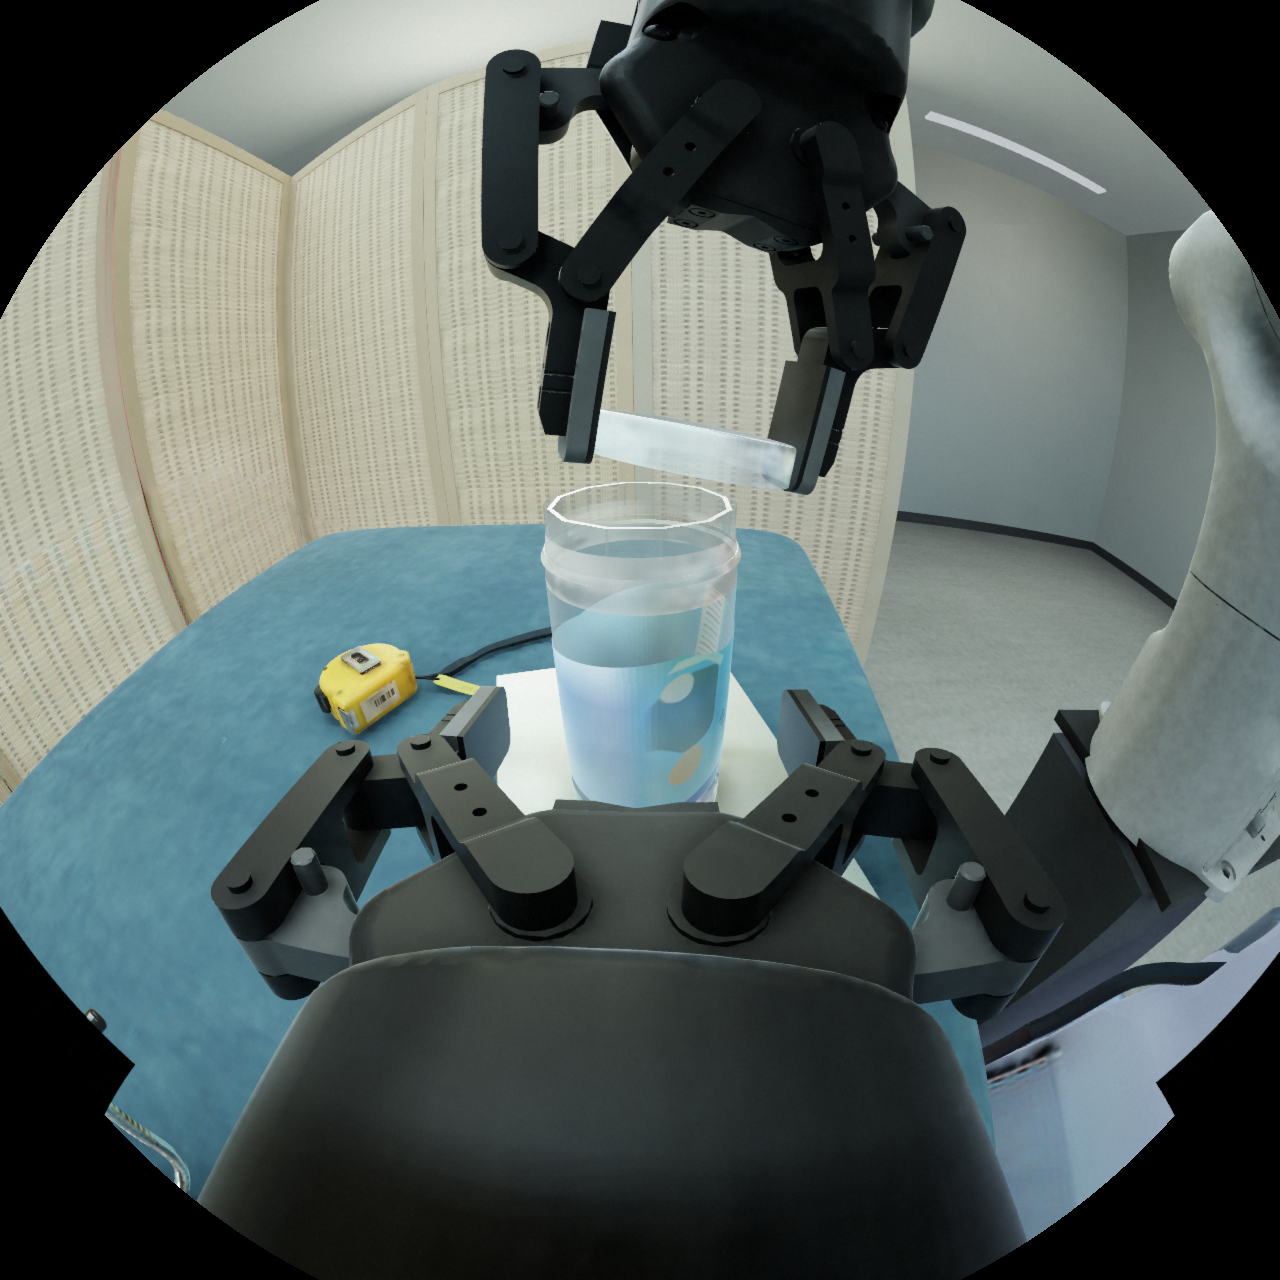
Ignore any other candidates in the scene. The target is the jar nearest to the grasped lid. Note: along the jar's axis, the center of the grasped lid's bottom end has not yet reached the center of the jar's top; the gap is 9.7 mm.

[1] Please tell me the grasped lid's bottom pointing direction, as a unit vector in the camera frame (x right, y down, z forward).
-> [-0.16, 0.88, 0.45]

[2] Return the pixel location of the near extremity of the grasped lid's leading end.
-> [695, 477]

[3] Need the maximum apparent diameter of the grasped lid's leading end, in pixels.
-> 206

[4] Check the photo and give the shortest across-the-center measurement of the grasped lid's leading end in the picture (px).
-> 21

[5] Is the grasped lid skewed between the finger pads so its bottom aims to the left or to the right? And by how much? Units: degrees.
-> 0 degrees

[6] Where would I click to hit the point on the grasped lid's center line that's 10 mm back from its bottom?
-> [694, 427]

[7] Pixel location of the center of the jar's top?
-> [639, 500]

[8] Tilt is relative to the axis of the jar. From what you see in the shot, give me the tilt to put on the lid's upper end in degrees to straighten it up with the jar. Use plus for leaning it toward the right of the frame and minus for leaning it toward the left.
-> -10°

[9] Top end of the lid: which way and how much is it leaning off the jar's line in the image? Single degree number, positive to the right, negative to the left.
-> 10°

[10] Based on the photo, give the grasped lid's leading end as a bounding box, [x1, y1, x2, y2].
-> [585, 444, 788, 489]

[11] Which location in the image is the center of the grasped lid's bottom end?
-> [688, 462]

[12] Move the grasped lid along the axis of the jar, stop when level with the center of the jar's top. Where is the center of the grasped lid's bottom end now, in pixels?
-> [687, 497]

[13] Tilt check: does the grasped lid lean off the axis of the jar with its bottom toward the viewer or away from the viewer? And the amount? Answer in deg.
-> 4 degrees toward

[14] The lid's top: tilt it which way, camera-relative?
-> Toward the camera.

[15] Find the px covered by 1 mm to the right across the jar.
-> 3.7

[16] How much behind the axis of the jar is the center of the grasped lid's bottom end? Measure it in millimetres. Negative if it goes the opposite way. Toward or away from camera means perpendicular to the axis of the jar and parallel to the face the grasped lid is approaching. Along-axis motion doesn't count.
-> 4.7

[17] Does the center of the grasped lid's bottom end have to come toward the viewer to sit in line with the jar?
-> Yes
